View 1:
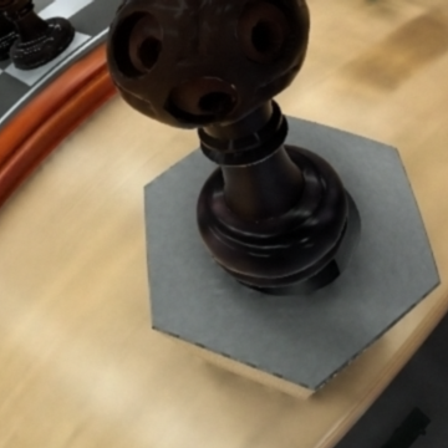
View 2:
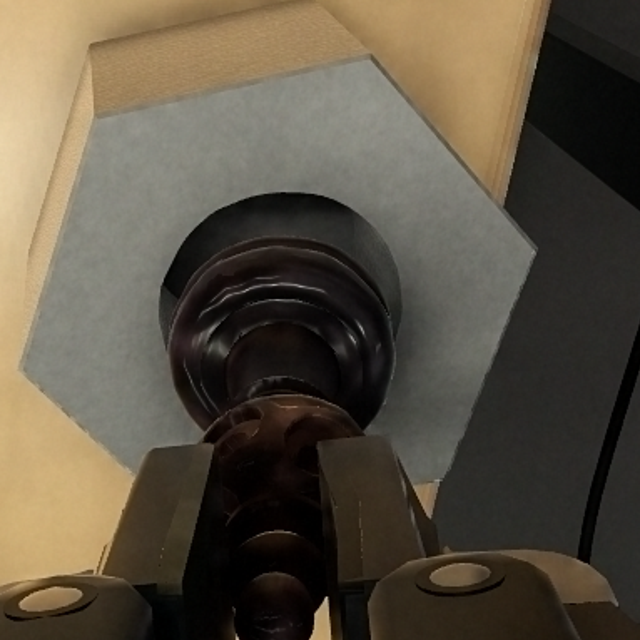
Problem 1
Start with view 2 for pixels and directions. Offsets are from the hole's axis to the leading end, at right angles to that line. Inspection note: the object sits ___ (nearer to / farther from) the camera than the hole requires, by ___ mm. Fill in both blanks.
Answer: Farther from, 2.1 mm

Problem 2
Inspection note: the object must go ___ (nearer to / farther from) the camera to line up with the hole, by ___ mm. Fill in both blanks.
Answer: Nearer to, 2.1 mm

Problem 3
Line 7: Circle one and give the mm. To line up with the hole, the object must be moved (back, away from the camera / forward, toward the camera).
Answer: Forward, toward the camera, 2.1 mm

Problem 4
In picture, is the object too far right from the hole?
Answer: No

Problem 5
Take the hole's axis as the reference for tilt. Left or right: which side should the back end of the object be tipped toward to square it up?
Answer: Right

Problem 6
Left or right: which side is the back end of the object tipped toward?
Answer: Left

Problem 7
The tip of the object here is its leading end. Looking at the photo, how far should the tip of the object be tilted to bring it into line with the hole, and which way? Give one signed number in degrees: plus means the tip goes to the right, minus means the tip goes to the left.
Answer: -8°
